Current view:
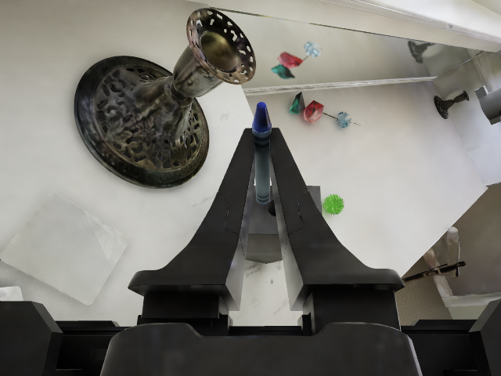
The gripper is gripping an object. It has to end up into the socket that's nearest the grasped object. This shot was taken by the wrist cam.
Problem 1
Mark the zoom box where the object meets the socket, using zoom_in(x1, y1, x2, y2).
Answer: zoom_in(220, 150, 320, 250)
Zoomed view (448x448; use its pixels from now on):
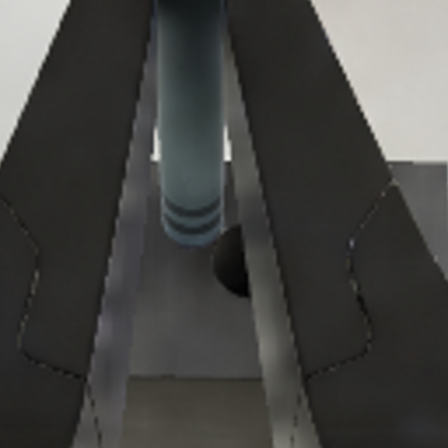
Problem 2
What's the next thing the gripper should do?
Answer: Shift the object 8 mm right and 2 mm towards the camera. Then push it straight in.
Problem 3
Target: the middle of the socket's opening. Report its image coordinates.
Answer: (253, 259)
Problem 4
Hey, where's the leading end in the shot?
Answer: (193, 226)
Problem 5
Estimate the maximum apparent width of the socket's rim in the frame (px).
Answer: 84 px
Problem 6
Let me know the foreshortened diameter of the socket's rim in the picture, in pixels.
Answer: 76 px
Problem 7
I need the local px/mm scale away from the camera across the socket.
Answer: 6.9
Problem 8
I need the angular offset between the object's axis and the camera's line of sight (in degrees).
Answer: 25°
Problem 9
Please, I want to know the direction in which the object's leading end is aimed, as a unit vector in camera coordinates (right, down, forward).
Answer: [0.04, 0.45, 0.89]
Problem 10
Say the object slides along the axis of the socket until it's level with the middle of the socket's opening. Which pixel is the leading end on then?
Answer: (193, 242)
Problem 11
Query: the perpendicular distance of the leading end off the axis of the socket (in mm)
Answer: 8 mm
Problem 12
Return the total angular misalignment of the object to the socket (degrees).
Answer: 0°
